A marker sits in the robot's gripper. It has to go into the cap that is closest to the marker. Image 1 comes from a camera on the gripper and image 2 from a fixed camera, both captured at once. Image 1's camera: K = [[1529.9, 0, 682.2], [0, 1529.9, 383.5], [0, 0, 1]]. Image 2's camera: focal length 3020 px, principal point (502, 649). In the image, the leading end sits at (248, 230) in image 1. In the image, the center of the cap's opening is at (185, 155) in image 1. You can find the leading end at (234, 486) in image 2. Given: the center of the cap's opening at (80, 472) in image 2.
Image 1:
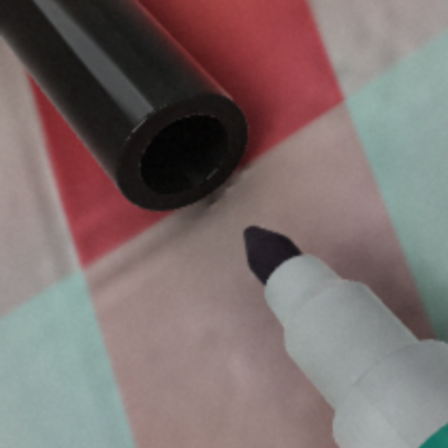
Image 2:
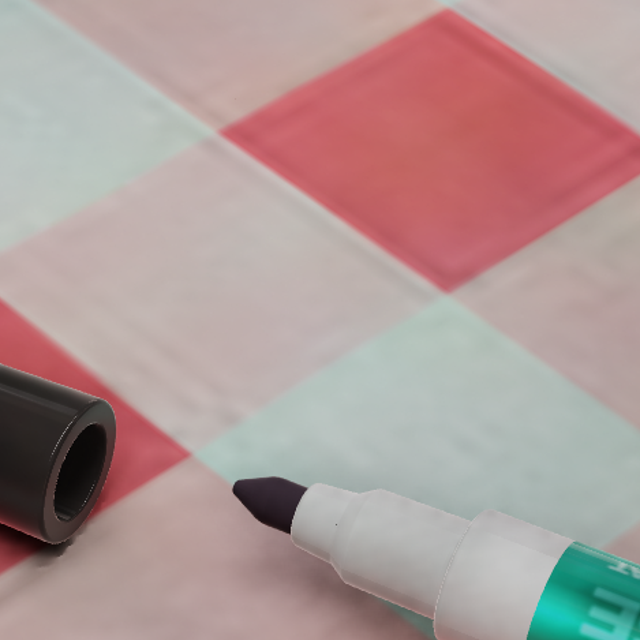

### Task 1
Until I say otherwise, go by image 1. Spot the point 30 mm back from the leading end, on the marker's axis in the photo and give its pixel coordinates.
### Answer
(415, 419)
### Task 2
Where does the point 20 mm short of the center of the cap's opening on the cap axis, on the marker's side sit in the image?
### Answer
(281, 266)
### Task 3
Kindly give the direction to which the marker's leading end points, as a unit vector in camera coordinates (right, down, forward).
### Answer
[-0.65, -0.66, 0.38]
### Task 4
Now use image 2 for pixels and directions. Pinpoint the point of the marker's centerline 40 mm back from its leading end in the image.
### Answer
(585, 622)
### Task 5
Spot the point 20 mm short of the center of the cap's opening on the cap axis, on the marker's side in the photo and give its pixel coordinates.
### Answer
(247, 537)
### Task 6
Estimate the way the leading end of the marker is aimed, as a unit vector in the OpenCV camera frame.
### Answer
[-0.91, -0.36, 0.21]
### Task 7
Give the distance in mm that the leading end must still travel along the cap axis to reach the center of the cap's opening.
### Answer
17.7 mm
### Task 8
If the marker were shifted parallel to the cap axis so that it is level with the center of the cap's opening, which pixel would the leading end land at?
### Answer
(86, 429)
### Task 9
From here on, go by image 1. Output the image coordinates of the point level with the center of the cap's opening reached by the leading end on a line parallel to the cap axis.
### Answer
(163, 130)
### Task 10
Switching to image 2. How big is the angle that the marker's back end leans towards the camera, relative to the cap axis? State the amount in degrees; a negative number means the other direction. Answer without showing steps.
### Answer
-1
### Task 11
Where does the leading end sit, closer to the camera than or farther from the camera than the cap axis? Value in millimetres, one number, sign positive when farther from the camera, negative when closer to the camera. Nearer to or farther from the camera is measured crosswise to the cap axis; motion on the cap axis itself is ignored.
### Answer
-2.9
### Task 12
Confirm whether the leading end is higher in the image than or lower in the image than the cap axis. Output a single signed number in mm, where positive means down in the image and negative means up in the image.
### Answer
-4.5
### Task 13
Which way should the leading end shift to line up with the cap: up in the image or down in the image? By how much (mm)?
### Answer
Down, 4.5 mm
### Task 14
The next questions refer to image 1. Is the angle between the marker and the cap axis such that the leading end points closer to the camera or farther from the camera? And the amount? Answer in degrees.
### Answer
Closer, 1 degree
